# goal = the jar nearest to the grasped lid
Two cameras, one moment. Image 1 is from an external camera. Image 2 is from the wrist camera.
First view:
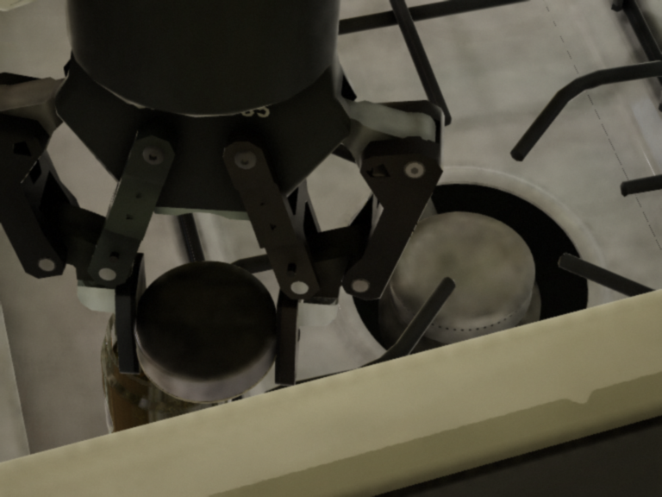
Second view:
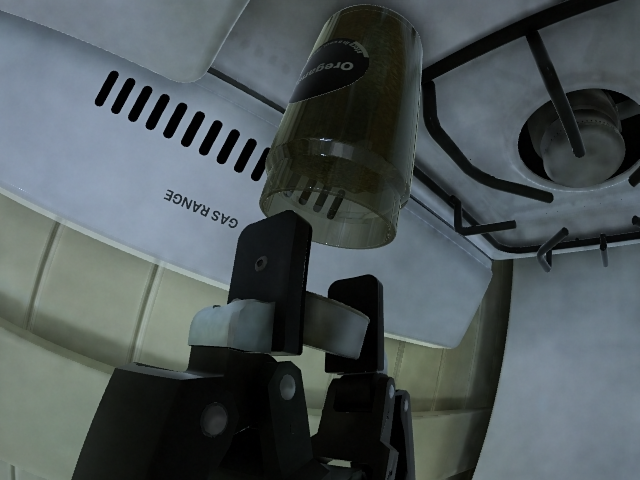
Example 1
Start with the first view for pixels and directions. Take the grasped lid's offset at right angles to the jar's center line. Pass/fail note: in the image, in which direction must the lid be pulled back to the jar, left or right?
Left
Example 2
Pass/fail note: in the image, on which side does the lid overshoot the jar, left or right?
Right
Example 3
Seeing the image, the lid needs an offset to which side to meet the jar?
The left
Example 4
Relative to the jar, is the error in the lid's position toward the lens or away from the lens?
Toward the lens
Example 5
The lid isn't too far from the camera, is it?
No, it isn't.
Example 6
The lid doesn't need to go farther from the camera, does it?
Yes, it does.
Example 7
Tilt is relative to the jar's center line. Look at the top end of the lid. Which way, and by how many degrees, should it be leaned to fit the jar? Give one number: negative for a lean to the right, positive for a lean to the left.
-4°
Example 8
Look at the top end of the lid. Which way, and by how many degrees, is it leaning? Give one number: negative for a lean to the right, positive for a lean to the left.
+4°
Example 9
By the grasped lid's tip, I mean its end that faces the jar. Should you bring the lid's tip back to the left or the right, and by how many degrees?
The left, 4°
